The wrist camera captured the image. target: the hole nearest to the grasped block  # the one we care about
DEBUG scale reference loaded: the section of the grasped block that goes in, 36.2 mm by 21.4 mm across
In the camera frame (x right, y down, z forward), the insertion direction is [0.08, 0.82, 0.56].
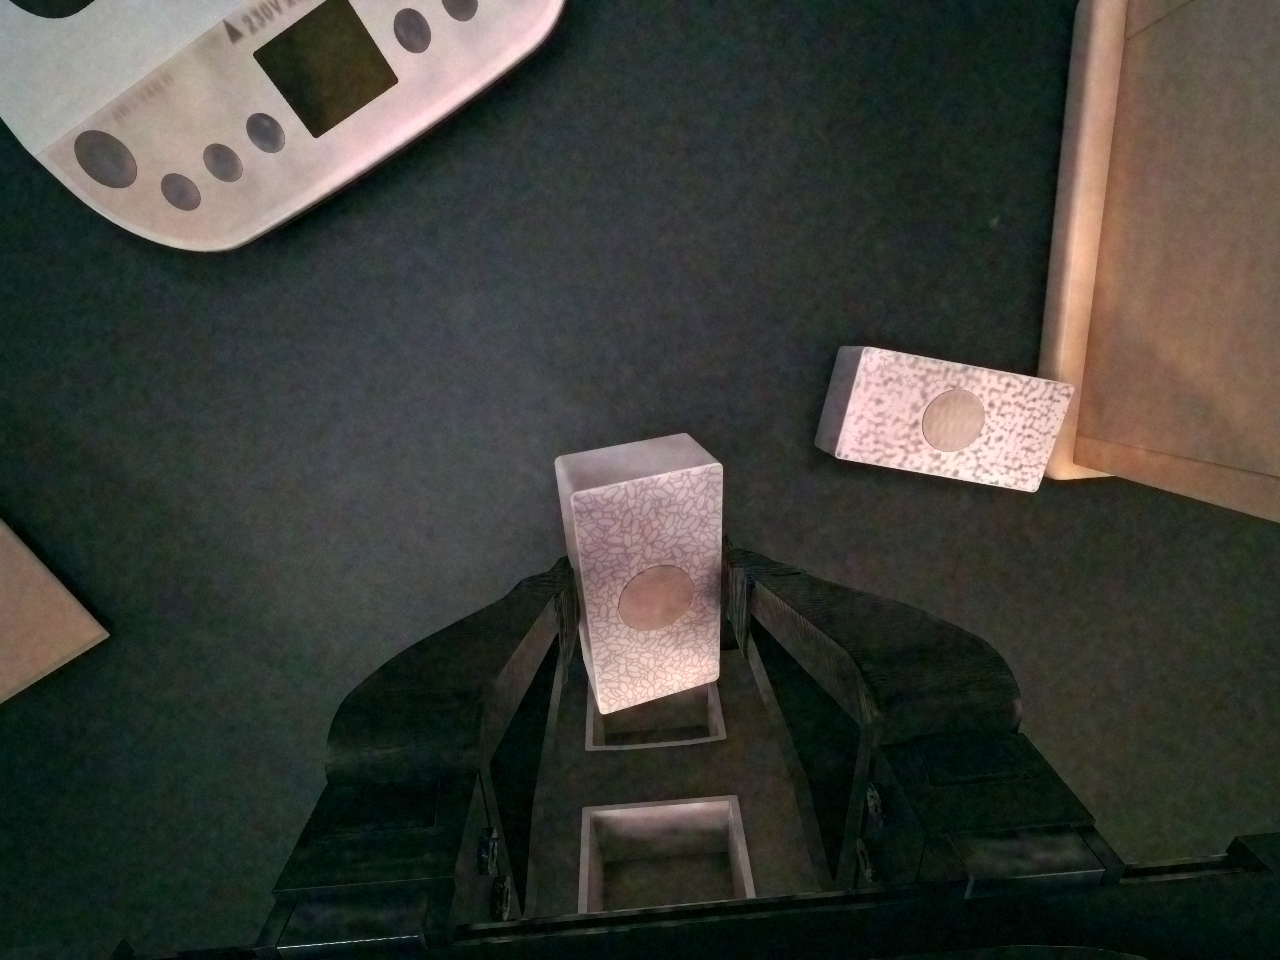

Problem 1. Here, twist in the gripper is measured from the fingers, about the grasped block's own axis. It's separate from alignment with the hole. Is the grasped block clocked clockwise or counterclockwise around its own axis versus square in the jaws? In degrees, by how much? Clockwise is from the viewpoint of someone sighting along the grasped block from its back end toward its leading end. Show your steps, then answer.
Across its leading end, its midline runs from (592, 688) to (704, 655)
Square in the fingers, that would run from (590, 676) to (709, 666)
So it's rolled about 15° counterclockwise
=> Counterclockwise, 15°

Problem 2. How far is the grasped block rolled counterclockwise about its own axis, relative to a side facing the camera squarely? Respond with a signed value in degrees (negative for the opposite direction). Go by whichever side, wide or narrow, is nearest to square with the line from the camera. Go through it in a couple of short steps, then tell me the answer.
Across its leading end, its midline runs from (592, 688) to (704, 655)
Square to the camera, that would run from (590, 676) to (709, 666)
So it's rolled about 16° counterclockwise
=> 16

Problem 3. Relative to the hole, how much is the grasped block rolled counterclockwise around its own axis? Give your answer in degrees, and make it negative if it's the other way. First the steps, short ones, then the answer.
Across its leading end, its midline runs from (592, 688) to (704, 655)
Matched to the hole, that would run from (590, 675) to (709, 667)
So it's rolled about 16° counterclockwise
=> 16

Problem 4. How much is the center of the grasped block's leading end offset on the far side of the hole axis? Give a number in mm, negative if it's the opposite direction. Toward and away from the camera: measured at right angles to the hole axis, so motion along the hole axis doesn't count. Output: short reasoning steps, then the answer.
Leading end at (650, 671), hole at (653, 707)
Gap along the axis ≈ 16.8 mm
Pushed straight in, it lands at (653, 704)
Its miss has a component of 2.7 px away from the camera
Scale that way ≈ 2.88 px/mm
Offset = 2.7 / 2.88 = 0.9 mm
=> 0.9

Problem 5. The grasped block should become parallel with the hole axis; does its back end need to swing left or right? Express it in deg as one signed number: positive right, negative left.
-1

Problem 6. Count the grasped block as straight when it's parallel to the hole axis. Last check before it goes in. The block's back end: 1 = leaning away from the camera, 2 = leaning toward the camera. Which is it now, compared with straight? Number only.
1

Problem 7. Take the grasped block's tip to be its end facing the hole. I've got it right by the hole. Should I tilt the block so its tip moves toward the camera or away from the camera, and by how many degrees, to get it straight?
Tip away from the camera, 7°

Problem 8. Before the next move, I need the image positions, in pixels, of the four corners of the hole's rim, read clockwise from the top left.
(594, 680), (707, 671), (719, 737), (592, 748)

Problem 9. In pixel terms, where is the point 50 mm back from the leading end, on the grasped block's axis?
(639, 530)

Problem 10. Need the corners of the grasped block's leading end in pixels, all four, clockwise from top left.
(584, 663), (691, 632), (719, 680), (600, 717)

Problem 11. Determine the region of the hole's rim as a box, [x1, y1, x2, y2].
[592, 671, 719, 748]

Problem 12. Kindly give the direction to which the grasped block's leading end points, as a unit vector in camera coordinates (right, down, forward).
[0.06, 0.89, 0.46]

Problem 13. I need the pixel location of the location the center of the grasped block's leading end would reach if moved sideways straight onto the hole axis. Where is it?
(649, 674)

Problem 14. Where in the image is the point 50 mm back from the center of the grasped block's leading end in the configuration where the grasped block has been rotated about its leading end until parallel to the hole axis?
(636, 545)
